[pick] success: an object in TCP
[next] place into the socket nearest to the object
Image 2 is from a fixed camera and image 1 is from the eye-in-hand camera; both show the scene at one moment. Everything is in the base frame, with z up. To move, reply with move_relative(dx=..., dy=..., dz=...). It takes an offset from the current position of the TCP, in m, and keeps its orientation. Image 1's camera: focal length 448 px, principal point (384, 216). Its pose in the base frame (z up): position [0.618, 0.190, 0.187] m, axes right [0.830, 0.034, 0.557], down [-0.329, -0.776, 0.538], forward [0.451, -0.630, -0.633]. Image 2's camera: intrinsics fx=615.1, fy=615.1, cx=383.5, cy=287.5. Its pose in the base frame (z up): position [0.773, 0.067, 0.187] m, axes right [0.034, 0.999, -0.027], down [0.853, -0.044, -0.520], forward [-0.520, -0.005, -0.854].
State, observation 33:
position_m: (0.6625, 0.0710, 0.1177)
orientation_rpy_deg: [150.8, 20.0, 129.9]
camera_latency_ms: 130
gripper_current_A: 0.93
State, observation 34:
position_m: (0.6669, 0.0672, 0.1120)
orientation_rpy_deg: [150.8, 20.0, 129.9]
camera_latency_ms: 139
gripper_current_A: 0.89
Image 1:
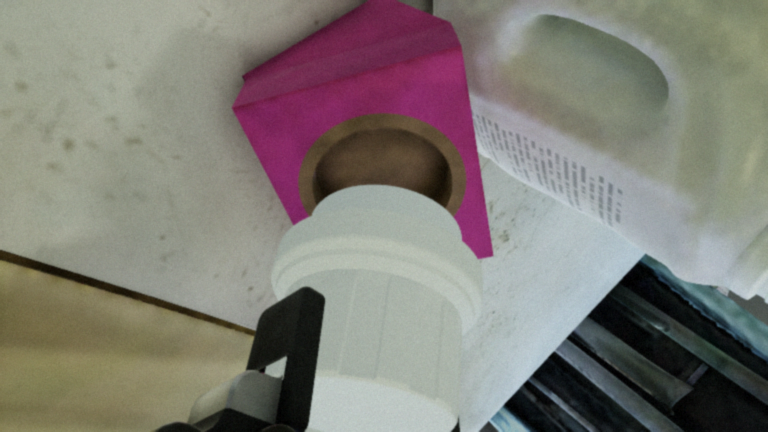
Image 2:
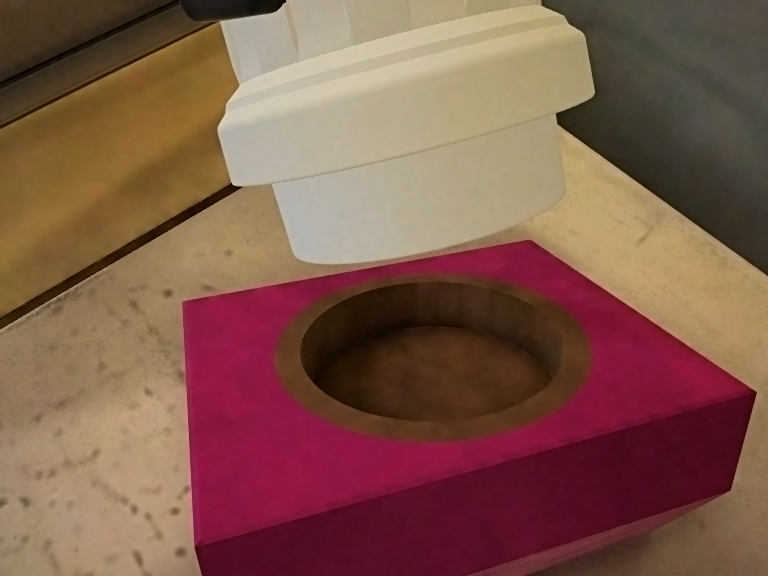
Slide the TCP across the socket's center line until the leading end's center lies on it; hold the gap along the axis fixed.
move_relative(dx=-0.0002, dy=0.0003, dz=-0.0001)

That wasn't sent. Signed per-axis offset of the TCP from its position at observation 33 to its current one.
(0.0044, -0.0038, -0.0057)

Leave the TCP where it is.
move_relative(dx=0.0000, dy=0.0000, dz=0.0000)
